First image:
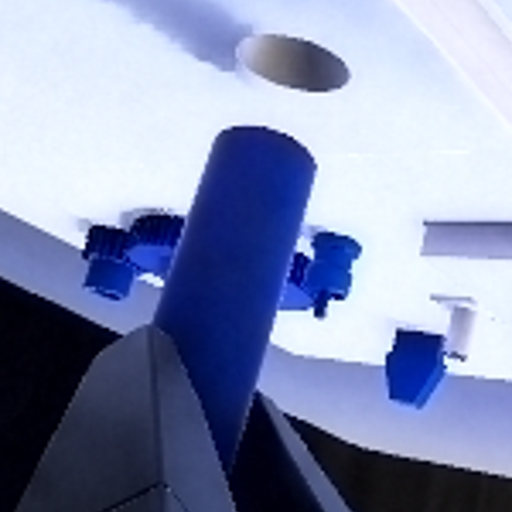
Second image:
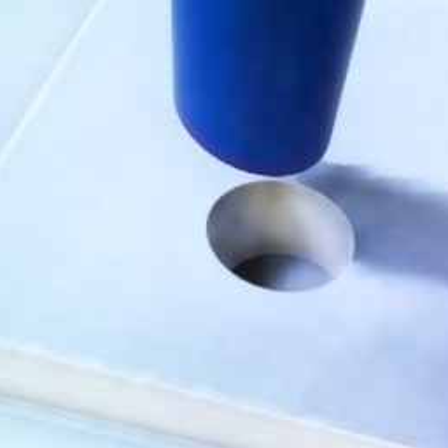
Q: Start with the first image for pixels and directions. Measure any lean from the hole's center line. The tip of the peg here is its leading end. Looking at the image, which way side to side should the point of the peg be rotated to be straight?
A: Left
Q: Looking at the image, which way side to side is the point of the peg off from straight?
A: Right
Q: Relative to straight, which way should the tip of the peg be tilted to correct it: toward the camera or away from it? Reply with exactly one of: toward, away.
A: toward
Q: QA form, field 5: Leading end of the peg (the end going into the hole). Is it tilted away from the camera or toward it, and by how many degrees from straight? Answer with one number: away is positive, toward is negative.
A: 11°
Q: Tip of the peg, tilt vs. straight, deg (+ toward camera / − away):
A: -11°
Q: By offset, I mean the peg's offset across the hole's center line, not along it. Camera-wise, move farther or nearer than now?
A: Nearer
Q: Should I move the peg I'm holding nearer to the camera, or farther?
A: I should move it nearer.
